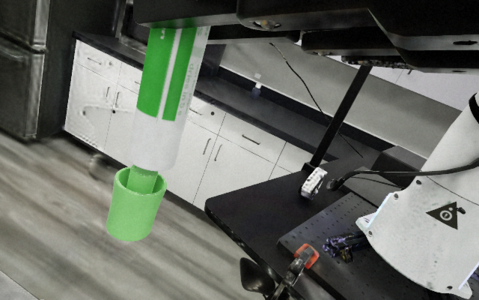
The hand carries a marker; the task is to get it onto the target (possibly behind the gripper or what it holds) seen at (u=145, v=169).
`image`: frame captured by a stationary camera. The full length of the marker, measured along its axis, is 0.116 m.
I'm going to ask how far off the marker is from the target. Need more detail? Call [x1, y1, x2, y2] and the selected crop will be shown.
[60, 50, 200, 190]
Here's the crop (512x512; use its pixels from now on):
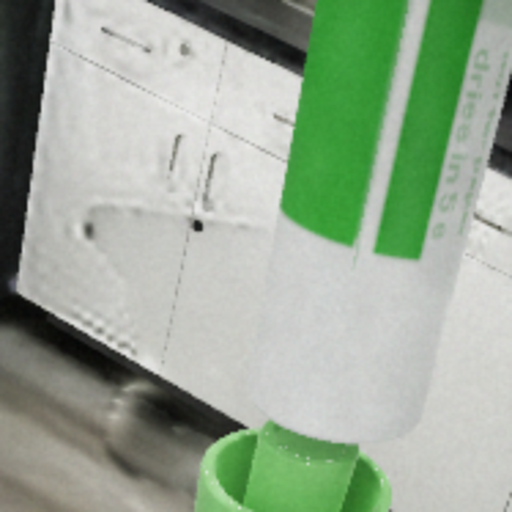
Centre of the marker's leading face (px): [335, 404]
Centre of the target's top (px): [311, 436]
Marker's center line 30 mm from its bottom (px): [401, 109]
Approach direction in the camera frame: [-0.36, 0.86, 0.36]
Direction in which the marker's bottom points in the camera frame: [-0.30, 0.89, 0.34]
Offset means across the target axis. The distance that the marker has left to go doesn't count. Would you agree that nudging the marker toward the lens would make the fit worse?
No
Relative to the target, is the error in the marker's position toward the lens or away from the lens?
Away from the lens
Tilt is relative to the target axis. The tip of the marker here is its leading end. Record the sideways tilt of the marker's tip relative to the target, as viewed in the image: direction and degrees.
Right, 3°
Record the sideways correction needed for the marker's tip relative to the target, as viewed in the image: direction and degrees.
Left, 3°
